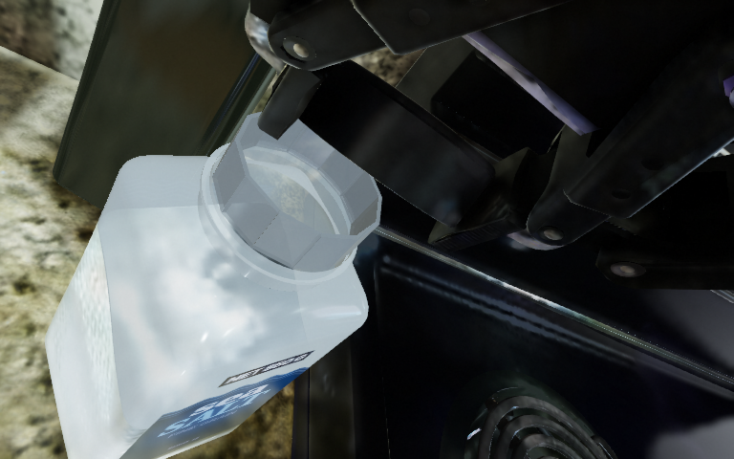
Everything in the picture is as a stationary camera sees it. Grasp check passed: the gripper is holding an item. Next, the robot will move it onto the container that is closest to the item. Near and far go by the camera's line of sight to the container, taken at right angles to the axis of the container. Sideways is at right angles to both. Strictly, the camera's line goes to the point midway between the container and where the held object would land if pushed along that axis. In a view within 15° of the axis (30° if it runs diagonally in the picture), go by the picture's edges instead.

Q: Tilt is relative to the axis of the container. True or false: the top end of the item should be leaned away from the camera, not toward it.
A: False
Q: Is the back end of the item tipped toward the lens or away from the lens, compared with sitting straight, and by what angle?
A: Away from the lens, 28°
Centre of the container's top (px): (315, 170)
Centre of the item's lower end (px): (374, 170)
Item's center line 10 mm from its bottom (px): (395, 140)
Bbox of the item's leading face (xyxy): [293, 112, 453, 228]
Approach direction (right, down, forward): [-0.57, 0.57, 0.59]
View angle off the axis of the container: 55°
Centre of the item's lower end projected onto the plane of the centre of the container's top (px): (349, 197)
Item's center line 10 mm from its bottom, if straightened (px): (395, 146)
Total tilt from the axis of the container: 28°
